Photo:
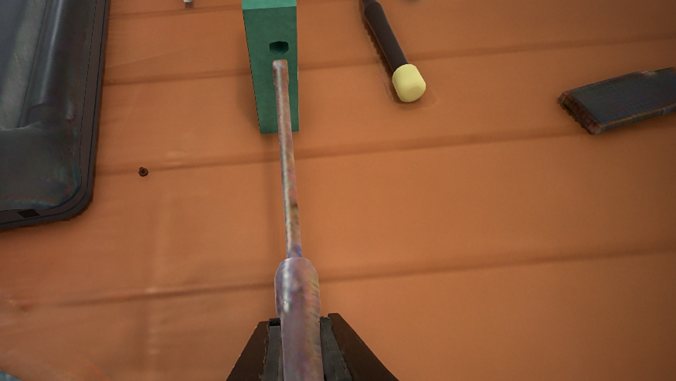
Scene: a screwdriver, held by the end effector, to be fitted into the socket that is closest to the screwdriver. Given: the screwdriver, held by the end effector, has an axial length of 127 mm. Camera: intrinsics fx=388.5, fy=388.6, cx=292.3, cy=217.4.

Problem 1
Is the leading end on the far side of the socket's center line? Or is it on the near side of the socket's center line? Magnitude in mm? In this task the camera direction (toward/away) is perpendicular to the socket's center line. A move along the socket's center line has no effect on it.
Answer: near side, 1.8 mm

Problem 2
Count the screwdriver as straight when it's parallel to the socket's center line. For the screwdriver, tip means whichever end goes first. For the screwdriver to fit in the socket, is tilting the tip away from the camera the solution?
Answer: Yes

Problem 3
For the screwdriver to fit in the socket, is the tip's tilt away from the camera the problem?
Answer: No

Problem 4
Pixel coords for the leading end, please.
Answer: (279, 61)

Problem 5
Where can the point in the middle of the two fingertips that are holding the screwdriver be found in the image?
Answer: (300, 337)

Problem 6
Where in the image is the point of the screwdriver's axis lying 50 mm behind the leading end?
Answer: (289, 187)

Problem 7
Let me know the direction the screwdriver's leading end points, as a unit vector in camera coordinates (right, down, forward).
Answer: [-0.07, -0.90, 0.42]

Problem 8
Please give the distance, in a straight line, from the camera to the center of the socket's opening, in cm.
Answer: 15.5 cm

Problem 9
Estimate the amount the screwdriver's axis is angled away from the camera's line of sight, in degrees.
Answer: 43.2°

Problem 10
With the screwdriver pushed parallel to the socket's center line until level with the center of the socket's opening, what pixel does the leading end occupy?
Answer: (278, 44)

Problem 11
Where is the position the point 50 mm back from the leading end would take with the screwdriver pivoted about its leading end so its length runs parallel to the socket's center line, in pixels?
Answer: (288, 178)
